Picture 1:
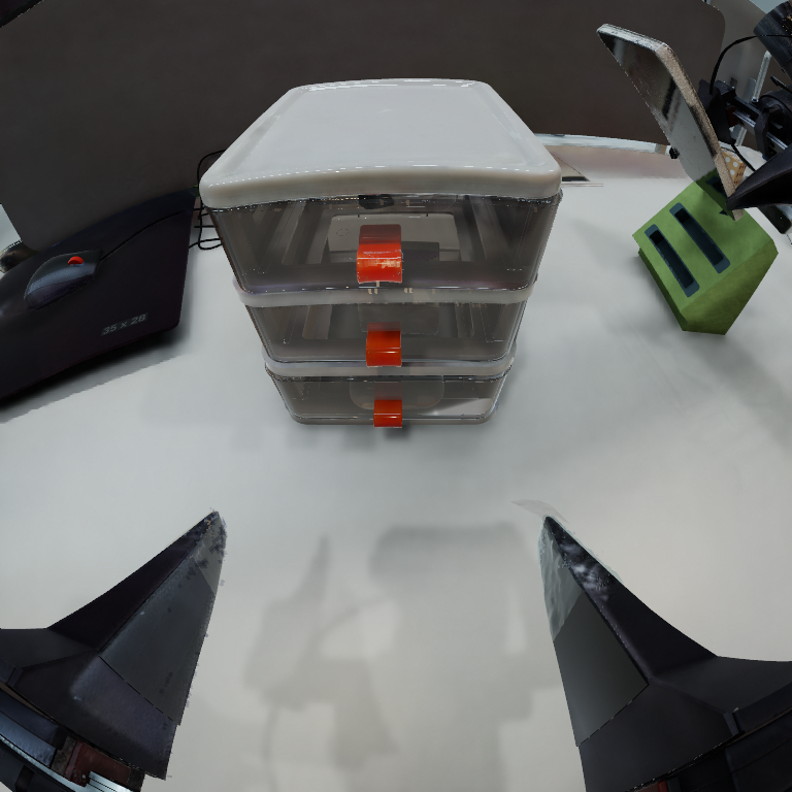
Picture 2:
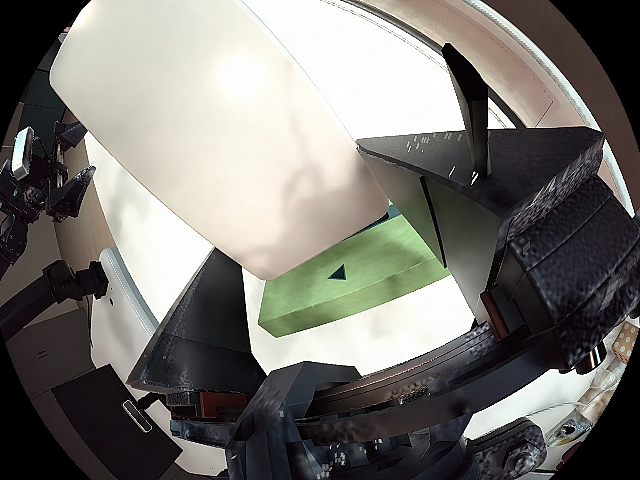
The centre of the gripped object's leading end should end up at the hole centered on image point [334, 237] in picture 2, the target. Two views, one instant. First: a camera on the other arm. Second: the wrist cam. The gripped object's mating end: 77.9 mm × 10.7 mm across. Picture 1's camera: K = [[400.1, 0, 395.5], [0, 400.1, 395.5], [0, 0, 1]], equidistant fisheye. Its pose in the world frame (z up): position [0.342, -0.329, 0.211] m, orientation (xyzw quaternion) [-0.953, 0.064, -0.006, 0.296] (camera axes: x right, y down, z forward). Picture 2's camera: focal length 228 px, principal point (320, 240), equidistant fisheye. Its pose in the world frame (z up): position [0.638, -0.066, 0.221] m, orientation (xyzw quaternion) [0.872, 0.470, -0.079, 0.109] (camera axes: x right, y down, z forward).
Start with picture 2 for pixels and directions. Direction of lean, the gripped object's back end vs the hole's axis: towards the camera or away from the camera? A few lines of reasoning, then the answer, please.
If it were straight, the gripped object would be seen about 57° from end-on
It's seen about 52° from end-on
Its back end leans 57 - 52 = 5° towards the camera, so its leading end points away from the camera
Answer: Towards

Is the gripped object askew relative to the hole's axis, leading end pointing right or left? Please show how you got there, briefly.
Leading end at (324, 245)
50 mm back along its center line: (253, 173)
If it were straight, that would be at (267, 160)
The difference has a component of 17.5 px left
At about 2.48 px/mm, that's 17.5 / 2.48 = 7.1 mm
Its back end leans asin(7.1 / 50) = 8° that way, so its leading end points right
Answer: Right

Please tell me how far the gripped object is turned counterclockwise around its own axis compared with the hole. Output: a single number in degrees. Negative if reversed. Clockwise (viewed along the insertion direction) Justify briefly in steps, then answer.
Across its leading end, its midline runs from (271, 276) to (386, 208)
Matched to the hole, that would run from (272, 274) to (387, 209)
So it's rolled about 2° counterclockwise
Answer: 2

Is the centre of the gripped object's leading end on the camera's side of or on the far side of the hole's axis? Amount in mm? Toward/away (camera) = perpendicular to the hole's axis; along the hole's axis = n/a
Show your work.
Picture 2: leading end at (324, 245), hole at (334, 237)
Picture 1: leading end at (714, 194), hole at (698, 234)
Let g be the gap along the axis, d the offset away from picture 2's camera, and s the offset to the right in picture 2
s ≈ -7.3 mm
In picture 2 it looks -0.9 mm out along the axis: 0.84 g + 0.55 d + 0.02 s = -0.9
In picture 1 it looks 35.4 mm across the axis (right is positive): -0.94 d - 0.33 s = 35.4
Solving: g = 22.1 mm, d = -35.1 mm
Answer: 35.1 mm to the camera's side
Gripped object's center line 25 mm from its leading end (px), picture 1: (706, 175)
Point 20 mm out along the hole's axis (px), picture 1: (688, 221)
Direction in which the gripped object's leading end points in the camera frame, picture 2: [0.57, 0.58, 0.58]
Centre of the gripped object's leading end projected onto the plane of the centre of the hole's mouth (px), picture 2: (342, 272)
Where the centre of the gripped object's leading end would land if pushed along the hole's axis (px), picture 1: (724, 210)

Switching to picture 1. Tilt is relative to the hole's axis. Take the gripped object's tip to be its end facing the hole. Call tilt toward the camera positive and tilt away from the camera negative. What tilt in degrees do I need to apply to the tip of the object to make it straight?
+6°

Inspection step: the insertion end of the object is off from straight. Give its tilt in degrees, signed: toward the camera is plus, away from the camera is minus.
-6°
